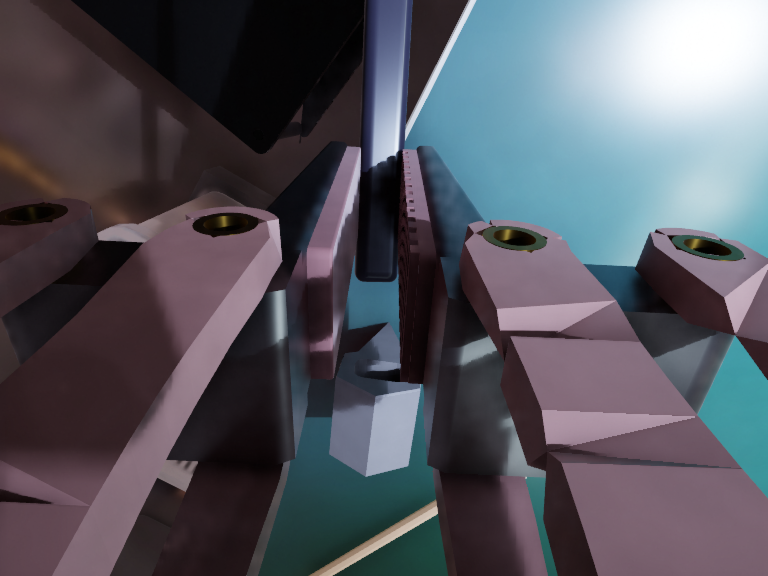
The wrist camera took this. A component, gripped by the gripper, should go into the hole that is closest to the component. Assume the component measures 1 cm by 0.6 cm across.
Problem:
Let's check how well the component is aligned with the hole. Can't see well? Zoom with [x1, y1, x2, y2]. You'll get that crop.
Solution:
[200, 130, 490, 420]
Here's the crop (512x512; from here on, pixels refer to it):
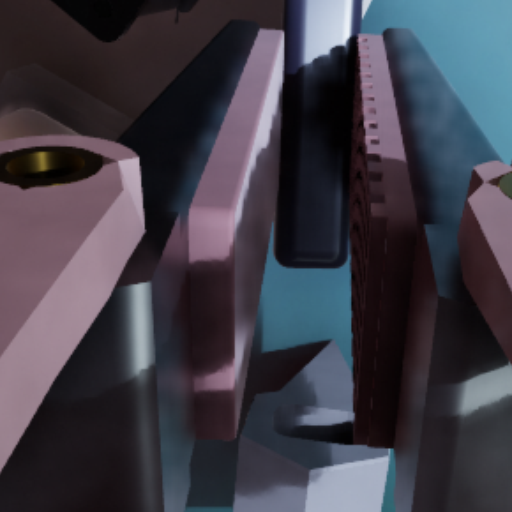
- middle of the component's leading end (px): x=310, y=267
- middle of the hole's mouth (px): x=318, y=423
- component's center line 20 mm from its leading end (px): x=317, y=115
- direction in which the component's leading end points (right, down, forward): [-0.05, 0.98, 0.20]
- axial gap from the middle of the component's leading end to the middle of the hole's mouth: 22 mm
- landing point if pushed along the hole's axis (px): x=294, y=406
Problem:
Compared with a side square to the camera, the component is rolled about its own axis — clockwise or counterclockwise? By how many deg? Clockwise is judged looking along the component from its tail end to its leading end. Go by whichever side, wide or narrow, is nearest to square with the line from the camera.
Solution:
9.6° counterclockwise
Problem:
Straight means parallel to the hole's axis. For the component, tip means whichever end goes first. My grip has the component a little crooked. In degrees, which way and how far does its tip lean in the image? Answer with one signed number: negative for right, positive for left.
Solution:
-3.8°
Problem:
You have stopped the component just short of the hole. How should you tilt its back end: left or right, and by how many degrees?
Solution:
Right, 3.8°
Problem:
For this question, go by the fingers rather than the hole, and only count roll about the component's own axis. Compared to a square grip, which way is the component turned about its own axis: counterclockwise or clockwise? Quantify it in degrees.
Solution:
10.2° counterclockwise
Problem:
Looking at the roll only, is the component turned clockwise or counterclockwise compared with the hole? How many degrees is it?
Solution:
14.3° counterclockwise
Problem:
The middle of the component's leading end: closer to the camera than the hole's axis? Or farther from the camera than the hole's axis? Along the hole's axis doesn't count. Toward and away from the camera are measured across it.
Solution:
farther
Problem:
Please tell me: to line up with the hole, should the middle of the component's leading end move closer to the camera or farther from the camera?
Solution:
closer
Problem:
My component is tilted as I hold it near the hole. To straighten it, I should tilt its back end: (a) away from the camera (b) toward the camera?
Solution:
b
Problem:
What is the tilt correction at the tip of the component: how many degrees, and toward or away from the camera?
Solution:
9.8° away from the camera
